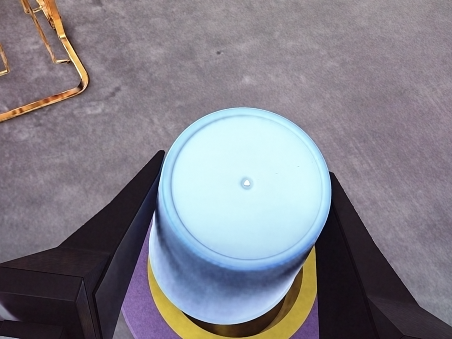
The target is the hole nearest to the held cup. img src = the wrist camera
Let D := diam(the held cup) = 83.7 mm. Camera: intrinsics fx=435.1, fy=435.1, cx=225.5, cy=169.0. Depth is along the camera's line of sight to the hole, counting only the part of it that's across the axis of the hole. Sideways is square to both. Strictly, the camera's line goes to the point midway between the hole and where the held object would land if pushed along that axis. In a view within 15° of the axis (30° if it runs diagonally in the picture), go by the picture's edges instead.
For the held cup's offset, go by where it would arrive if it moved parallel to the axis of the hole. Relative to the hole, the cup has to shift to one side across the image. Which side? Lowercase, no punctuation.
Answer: right

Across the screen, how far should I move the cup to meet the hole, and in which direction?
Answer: 10.4 mm to the right

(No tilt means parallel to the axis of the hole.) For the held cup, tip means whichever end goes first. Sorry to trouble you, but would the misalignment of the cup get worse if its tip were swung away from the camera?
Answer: Yes
